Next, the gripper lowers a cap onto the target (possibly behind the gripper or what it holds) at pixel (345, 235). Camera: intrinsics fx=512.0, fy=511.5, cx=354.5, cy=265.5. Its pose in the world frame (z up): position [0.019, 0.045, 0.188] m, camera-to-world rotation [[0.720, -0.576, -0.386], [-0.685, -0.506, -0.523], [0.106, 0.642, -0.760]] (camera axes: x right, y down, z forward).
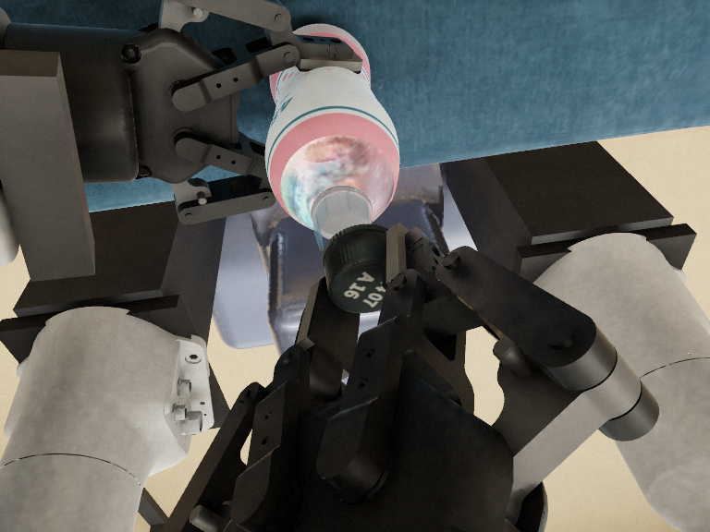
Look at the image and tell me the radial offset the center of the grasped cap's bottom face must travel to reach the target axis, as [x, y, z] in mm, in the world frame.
[-4.5, 2.7, 0.0]
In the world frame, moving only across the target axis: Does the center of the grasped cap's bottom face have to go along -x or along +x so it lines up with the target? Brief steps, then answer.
Move right ≈ -5.2 mm, along [0.81, -0.59, 0.00]
Move farther from the camera ≈ 0.4 mm, along [-0.59, -0.81, 0.00]
x: -5.2 × 0.81 + 0.4 × -0.59 = -4.4 mm
Answer: -x
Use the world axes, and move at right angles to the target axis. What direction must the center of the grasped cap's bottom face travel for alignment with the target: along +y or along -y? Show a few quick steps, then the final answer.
Move right ≈ -5.2 mm, along [0.81, -0.59, 0.00]
Move farther from the camera ≈ 0.4 mm, along [-0.59, -0.81, 0.00]
y: -5.2 × -0.59 + 0.4 × -0.81 = 2.7 mm
Answer: +y
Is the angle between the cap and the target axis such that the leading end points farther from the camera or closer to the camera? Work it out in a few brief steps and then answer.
Leading end at (361, 253)
10 mm back along its center line: (365, 272)
If it were straight, that would be at (364, 270)
The difference has a component of 2.2 px farther from the camera
At about 2.0 px/mm, that's 2.2 / 2.0 = 1.1 mm
Its back end leans asin(1.1 / 10) = 6° that way, so its leading end points closer to the camera
Answer: closer
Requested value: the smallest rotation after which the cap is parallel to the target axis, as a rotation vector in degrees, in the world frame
[-6, 3, 0]
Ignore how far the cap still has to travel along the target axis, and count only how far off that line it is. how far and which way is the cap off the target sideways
5.2 mm right
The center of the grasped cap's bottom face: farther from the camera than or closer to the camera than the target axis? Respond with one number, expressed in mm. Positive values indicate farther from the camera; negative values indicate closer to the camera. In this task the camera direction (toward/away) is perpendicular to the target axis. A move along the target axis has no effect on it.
-0.4
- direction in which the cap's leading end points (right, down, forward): [-0.15, -0.72, 0.68]
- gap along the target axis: 13.8 mm
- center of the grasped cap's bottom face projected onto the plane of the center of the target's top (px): (357, 232)
